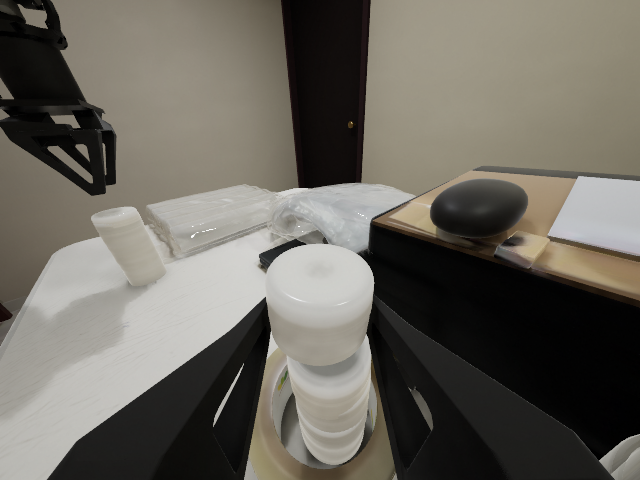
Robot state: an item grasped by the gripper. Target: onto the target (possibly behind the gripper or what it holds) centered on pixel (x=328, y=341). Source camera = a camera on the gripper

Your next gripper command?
Swing the item's top 3° to the left, pivoting on its leading end. Shift the item 5 mm to the right. Then push it straight on.
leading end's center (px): (319, 317)
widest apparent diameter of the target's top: 81 px
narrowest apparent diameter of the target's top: 74 px
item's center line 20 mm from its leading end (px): (319, 290)
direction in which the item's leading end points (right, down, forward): [-0.01, 0.87, 0.49]
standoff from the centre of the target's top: 22 mm
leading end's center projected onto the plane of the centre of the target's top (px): (320, 342)
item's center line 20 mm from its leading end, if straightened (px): (317, 290)
